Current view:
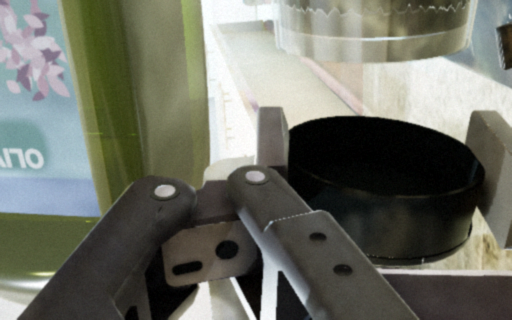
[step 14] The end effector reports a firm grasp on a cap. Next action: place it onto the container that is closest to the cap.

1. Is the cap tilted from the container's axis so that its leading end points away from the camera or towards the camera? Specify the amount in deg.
Towards, 1 degree
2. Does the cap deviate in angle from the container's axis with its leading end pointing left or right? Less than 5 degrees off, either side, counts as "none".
Right
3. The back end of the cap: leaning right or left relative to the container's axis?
Left
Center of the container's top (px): (370,42)
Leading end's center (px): (379,150)
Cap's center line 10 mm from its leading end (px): (374,183)
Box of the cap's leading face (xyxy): [278, 115, 485, 198]
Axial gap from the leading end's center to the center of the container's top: 28.7 mm
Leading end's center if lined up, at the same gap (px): (368,146)
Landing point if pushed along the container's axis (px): (382,44)
